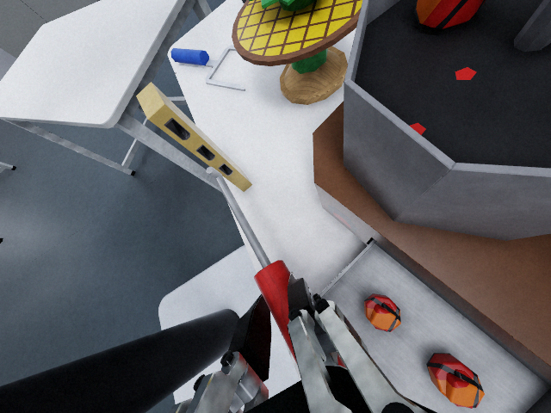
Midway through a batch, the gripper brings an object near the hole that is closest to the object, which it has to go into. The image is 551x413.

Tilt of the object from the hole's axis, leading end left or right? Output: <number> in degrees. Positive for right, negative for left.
3
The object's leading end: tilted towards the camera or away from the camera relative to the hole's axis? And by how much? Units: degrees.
4 degrees towards
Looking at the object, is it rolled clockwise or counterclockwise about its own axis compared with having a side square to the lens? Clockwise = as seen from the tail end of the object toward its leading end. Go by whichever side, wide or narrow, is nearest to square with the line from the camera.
Counterclockwise
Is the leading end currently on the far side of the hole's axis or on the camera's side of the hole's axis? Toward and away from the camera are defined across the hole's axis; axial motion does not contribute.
Far side
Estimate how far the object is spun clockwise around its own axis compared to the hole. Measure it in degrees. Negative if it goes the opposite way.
1
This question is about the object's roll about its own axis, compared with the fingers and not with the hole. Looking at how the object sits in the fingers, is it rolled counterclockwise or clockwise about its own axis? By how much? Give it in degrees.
0 degrees
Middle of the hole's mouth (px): [206, 153]
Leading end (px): [213, 171]
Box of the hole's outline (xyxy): [197, 146, 214, 160]
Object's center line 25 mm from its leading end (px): [223, 190]
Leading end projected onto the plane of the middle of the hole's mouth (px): [207, 161]
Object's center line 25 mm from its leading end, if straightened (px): [224, 188]
